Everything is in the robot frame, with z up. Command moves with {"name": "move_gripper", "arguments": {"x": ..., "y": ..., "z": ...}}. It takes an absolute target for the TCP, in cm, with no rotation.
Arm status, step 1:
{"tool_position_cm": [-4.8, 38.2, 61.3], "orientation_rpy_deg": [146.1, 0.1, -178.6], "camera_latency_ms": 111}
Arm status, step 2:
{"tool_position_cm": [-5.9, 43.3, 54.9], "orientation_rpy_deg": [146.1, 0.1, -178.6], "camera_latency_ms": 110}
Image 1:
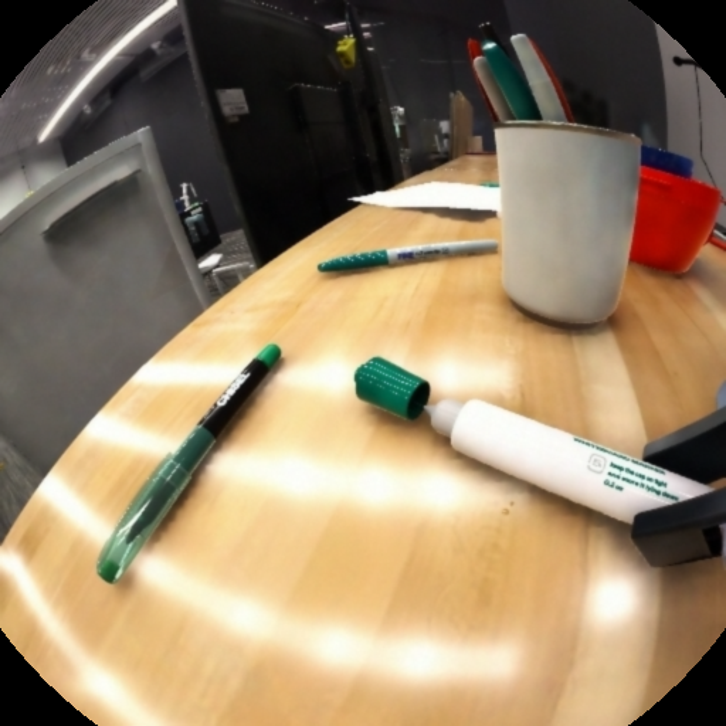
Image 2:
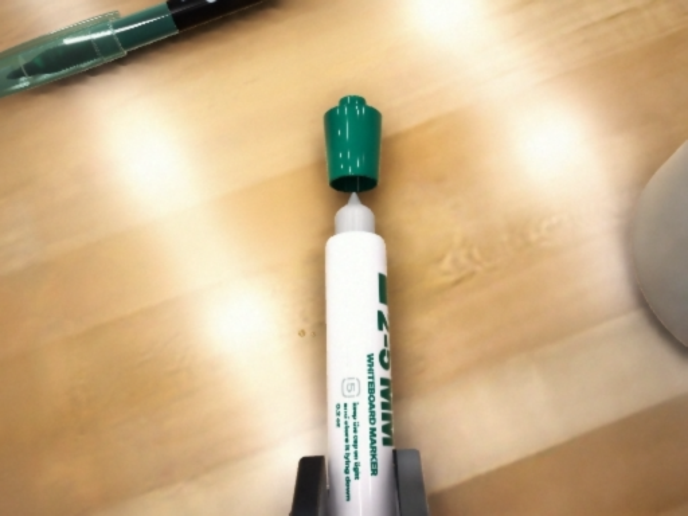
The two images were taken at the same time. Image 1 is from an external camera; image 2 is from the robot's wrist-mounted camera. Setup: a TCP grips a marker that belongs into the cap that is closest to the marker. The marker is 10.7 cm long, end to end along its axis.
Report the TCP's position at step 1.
[-4.8, 38.2, 61.3]
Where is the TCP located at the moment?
[-5.9, 43.3, 54.9]
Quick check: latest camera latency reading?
110 ms
